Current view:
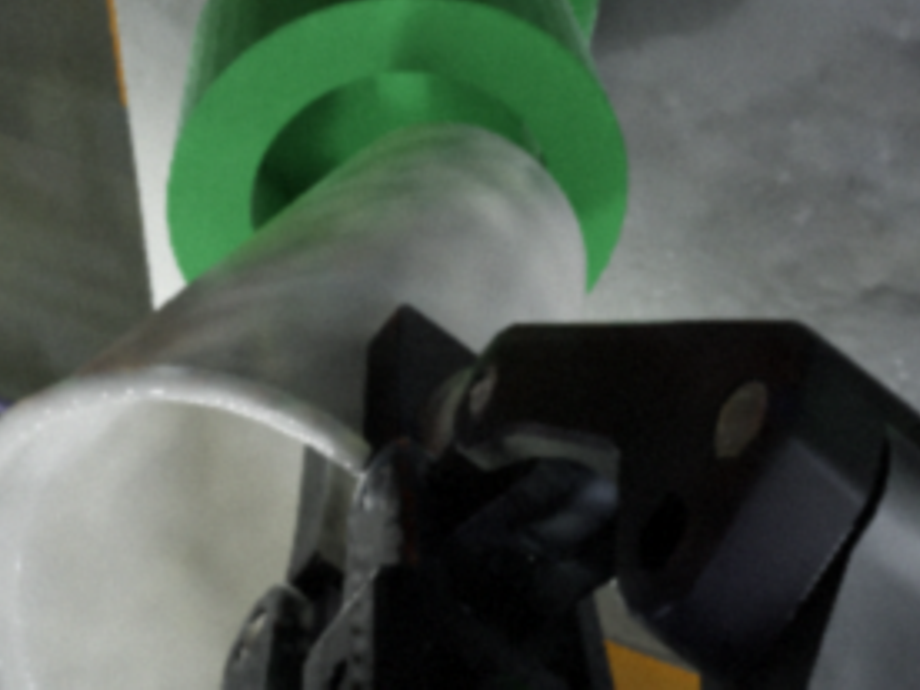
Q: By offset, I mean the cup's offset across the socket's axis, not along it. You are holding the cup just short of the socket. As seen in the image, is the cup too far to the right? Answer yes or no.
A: Yes
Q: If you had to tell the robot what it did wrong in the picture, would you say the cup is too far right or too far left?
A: I'd say it's too far right.
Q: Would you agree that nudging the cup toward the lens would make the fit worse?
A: No
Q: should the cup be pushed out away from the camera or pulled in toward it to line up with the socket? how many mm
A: pulled in toward the camera, 2.7 mm
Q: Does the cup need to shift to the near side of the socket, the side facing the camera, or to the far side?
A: near
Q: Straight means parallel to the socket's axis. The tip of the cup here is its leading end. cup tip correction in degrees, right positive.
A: -17
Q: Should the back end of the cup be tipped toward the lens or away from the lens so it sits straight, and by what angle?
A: Away from the lens, 18°
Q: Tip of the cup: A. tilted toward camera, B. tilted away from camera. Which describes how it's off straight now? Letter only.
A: B
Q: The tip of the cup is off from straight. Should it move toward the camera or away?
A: toward
